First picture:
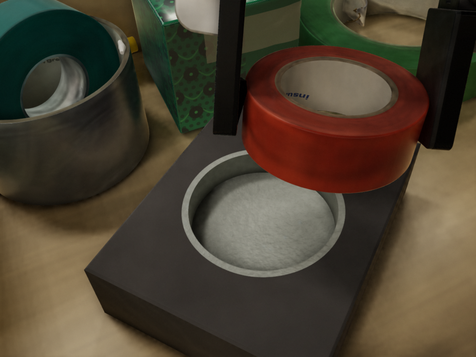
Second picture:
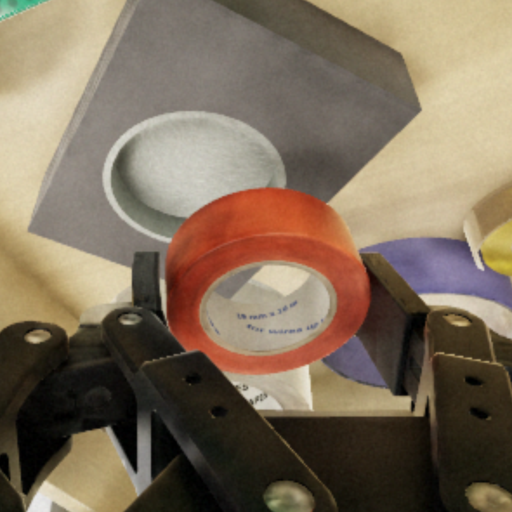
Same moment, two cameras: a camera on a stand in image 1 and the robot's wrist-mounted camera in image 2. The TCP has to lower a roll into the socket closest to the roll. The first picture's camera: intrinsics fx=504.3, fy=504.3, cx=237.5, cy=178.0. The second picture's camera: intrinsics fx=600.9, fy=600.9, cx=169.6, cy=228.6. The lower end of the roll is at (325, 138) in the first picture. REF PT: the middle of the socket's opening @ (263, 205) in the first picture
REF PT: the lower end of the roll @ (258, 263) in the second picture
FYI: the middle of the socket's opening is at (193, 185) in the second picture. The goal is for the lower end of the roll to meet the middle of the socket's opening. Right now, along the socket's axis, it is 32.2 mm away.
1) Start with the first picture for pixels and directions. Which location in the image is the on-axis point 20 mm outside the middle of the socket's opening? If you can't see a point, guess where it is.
(263, 168)
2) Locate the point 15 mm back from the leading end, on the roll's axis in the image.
(333, 96)
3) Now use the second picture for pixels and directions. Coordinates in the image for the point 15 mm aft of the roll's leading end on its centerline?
(265, 300)
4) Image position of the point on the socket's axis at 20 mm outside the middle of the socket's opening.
(190, 231)
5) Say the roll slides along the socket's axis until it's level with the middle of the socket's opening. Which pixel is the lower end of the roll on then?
(254, 185)
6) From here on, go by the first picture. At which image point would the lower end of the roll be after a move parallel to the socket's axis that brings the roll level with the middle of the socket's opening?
(317, 203)
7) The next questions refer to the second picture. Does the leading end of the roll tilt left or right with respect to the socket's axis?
left
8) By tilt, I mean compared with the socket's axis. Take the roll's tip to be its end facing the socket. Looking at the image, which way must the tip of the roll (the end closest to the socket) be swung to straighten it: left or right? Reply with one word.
right
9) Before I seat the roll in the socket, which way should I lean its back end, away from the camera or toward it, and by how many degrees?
Away from the camera, by 8 degrees.
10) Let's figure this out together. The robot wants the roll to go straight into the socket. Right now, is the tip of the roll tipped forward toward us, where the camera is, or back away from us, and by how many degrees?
Back away from us, 8 degrees.
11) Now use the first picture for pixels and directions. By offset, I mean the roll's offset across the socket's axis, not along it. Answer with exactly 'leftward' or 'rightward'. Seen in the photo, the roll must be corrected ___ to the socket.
leftward
